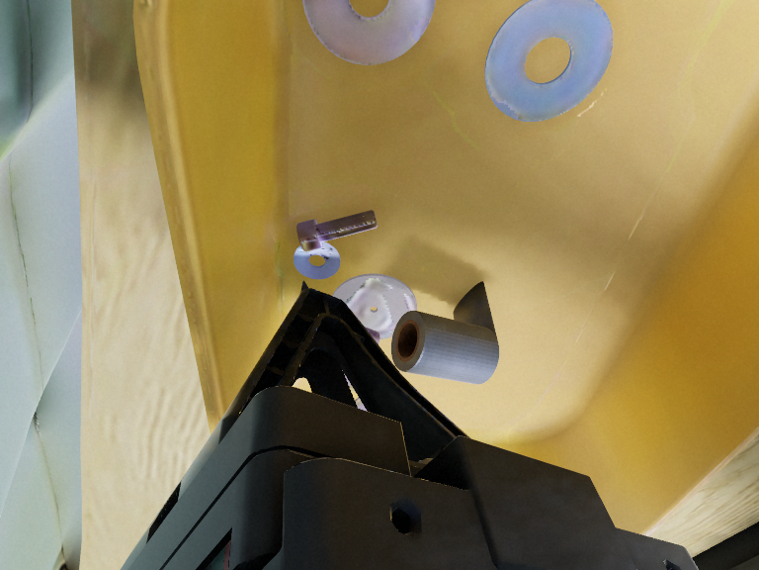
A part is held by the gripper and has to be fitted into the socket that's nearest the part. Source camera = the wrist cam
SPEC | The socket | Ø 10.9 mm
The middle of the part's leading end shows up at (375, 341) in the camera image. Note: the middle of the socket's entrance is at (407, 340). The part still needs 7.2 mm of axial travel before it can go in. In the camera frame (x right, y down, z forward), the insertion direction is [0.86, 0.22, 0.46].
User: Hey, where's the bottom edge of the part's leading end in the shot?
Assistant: (372, 350)
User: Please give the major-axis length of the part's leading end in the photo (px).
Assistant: 19 px
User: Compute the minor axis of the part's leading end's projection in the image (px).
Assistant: 9 px
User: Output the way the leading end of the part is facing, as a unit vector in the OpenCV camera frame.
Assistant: [0.83, 0.34, 0.45]
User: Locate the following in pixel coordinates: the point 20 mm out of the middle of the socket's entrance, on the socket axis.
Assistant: (350, 328)
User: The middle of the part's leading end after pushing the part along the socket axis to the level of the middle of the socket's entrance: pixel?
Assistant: (394, 344)
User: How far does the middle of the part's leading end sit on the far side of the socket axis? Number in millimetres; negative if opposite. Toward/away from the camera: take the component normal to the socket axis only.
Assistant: +6.9
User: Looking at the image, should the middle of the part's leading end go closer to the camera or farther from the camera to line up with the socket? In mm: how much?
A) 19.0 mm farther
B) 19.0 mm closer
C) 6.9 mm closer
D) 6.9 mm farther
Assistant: C
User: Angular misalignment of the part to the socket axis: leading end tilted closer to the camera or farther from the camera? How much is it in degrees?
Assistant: 0 degrees
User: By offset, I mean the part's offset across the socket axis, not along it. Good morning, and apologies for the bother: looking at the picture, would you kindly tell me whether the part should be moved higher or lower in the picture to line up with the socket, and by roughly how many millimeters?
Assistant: Higher, by 2.1 mm
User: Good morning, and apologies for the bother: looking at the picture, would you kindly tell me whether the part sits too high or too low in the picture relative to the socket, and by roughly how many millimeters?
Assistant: Too low, by 2.1 mm
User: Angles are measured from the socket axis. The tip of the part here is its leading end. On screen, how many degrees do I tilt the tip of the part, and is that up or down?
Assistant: 7°, up
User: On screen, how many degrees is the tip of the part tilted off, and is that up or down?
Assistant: 7°, down
